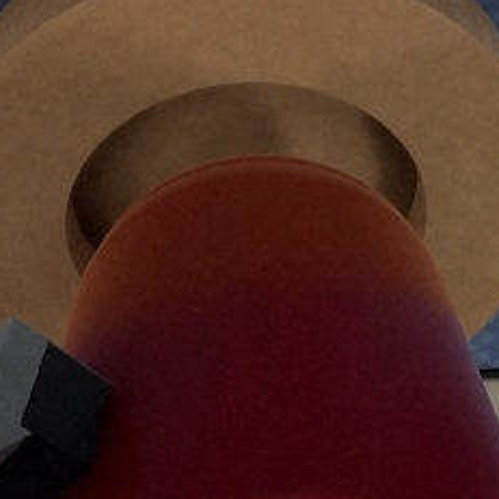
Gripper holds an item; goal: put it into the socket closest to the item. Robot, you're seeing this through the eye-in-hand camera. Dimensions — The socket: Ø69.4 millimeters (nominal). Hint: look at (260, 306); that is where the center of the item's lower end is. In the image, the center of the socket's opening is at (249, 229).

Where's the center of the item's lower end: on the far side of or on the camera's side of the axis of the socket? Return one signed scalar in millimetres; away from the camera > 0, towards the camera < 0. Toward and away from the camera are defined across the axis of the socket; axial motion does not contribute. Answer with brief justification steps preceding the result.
Leading end at (260, 306), socket at (249, 229)
Gap along the axis ≈ 20.8 mm
Pushed straight in, it lands at (254, 228)
Its miss has a component of 0.2 px towards the camera
Scale that way ≈ 3.87 px/mm
Offset = 0.2 / 3.87 = 0.1 mm
So: -0.1

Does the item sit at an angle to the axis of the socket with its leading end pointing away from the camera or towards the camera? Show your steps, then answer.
If it were straight, the item would be seen about 46° from end-on
It's seen about 31° from end-on
Its tail end leans 46 - 31 = 15° towards the camera, so its leading end points away from the camera
So: Away
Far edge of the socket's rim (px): (257, 352)
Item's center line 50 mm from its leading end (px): (271, 488)
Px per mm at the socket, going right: 5.2
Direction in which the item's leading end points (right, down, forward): [-0.09, -0.37, 0.93]
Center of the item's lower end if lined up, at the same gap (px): (254, 307)
